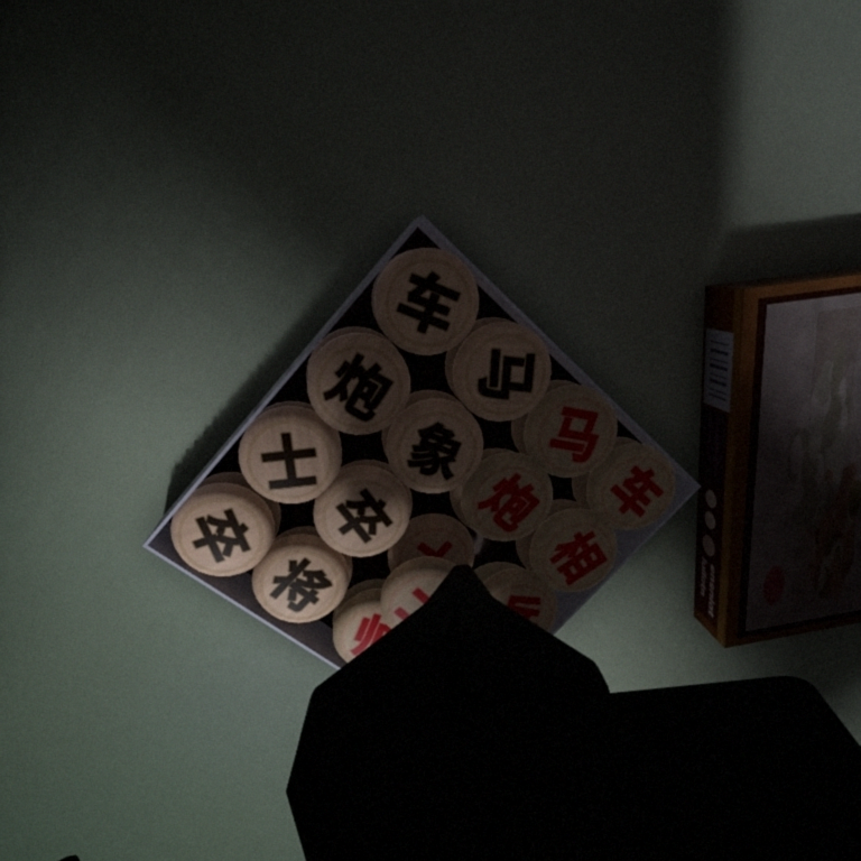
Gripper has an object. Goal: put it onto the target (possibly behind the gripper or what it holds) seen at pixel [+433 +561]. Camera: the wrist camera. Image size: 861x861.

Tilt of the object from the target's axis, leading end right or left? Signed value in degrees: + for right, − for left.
5

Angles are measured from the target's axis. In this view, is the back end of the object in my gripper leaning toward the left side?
Yes

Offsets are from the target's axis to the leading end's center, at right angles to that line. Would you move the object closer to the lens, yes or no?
Yes

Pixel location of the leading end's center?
[427, 592]

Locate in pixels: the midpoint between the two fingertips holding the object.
[464, 584]

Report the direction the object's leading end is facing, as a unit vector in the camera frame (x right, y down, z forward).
[-0.05, -0.30, 0.95]

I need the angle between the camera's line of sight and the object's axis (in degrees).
33 degrees

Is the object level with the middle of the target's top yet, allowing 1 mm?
No

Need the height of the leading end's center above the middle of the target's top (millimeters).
8.2 mm

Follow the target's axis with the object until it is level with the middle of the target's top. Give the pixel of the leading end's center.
[423, 577]
